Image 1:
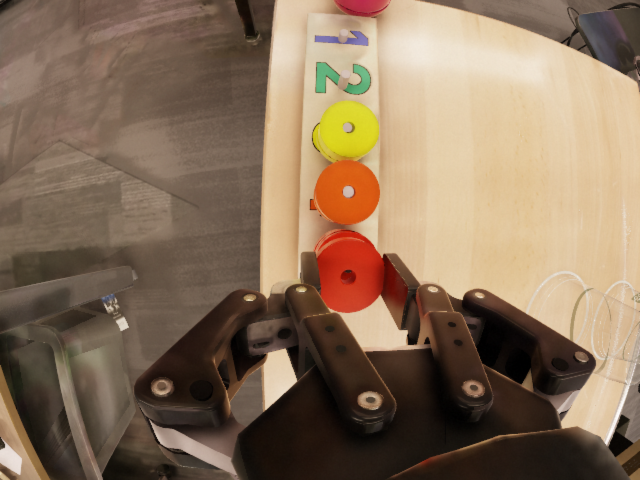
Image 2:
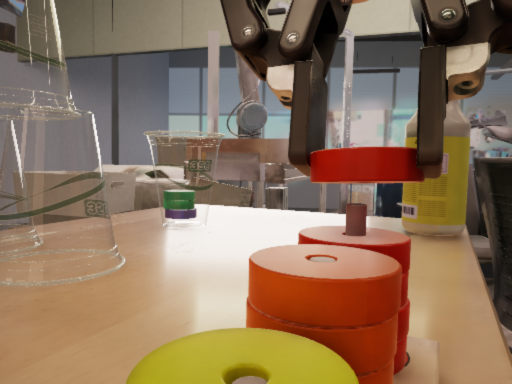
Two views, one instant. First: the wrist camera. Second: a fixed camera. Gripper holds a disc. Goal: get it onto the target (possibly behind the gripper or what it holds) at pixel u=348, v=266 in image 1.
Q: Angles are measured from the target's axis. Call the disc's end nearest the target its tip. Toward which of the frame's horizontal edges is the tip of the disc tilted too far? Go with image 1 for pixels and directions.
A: Toward the top edge
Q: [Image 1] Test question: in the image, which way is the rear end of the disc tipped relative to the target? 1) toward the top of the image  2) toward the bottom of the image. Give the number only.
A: 2
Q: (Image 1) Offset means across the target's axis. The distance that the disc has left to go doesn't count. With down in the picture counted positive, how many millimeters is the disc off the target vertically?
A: 2.1 mm
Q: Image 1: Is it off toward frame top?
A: No
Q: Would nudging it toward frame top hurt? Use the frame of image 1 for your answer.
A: No
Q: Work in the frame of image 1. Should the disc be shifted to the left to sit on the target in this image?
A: No
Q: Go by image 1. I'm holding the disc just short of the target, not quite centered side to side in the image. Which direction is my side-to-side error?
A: Leftward.
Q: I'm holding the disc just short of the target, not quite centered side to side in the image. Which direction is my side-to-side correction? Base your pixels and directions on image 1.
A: Rightward.
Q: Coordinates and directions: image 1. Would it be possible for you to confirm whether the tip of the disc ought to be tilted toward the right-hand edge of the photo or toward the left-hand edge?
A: It ought to be tilted toward the right-hand edge.
